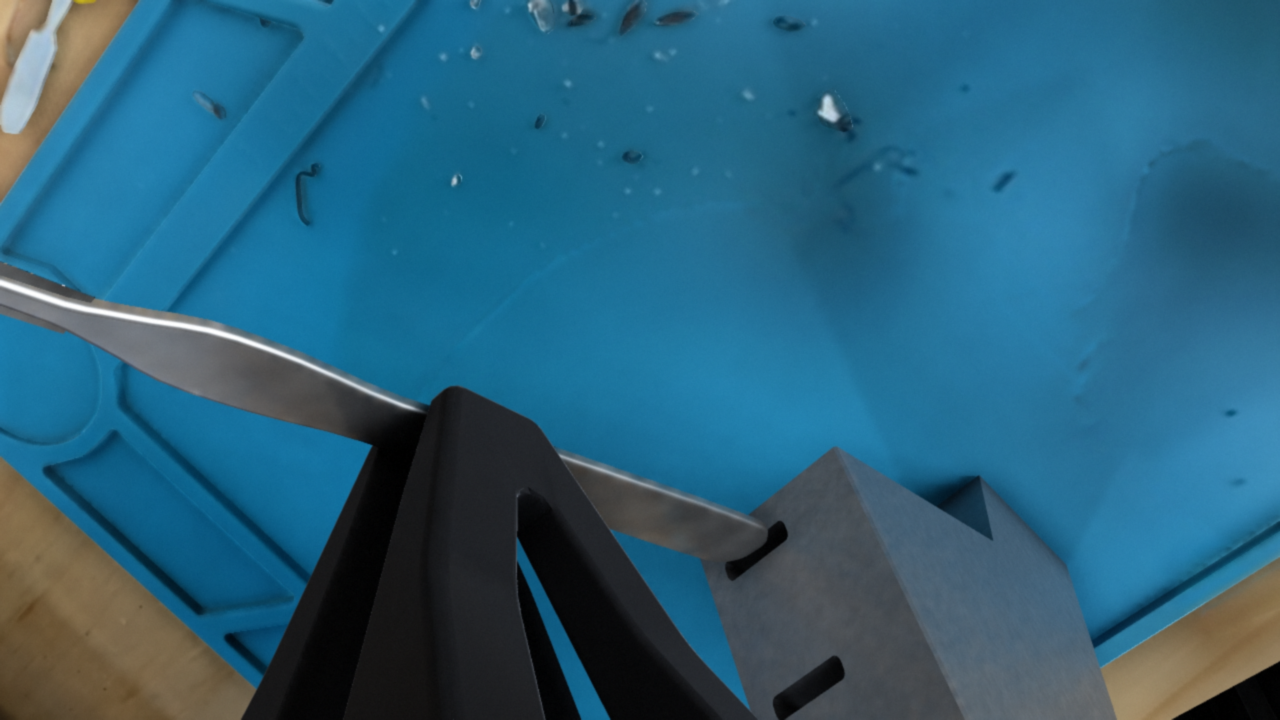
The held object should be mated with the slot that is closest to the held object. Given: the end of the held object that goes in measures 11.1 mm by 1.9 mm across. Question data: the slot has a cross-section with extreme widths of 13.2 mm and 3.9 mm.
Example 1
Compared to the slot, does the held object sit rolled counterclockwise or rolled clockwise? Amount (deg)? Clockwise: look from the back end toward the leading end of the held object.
Clockwise, 3.4°
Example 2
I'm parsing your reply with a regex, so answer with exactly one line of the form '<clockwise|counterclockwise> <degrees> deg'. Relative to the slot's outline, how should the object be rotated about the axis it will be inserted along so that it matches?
counterclockwise 3.4 deg
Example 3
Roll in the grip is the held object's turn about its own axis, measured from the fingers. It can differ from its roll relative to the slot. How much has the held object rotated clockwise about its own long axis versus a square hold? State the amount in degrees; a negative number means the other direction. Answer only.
-1.4
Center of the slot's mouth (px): [755, 550]
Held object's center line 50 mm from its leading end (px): [542, 474]
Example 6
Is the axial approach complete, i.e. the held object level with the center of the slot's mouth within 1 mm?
Yes
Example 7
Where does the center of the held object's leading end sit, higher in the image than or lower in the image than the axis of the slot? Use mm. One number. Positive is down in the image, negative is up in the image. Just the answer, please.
0
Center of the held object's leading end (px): [754, 547]
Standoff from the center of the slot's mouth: 1 mm
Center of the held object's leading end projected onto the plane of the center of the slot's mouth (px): [756, 548]
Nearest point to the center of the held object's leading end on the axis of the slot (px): [753, 549]
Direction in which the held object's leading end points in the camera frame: [0.62, 0.31, 0.72]
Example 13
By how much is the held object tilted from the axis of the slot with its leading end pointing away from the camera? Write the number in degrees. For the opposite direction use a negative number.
9.3
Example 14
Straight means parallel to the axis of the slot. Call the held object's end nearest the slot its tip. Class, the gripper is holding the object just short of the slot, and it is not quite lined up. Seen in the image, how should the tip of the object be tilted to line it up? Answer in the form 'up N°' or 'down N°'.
down 3.8°
